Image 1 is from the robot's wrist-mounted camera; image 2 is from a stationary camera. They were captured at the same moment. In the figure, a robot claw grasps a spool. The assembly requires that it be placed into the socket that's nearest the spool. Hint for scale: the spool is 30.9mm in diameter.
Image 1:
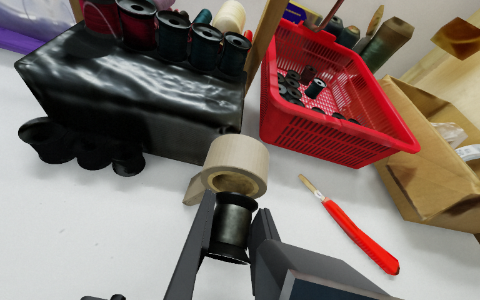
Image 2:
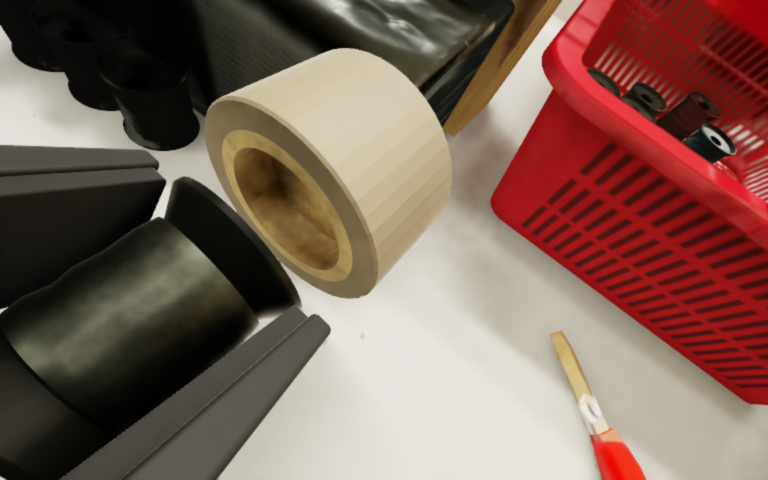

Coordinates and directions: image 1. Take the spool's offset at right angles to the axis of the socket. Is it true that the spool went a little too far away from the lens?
No
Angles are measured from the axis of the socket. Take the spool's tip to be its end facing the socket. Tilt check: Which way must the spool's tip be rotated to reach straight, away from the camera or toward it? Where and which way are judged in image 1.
The tip must be rotated 3° away from the camera.
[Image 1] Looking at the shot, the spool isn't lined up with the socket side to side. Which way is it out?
Right
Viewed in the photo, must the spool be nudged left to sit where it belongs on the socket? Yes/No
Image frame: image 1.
Yes
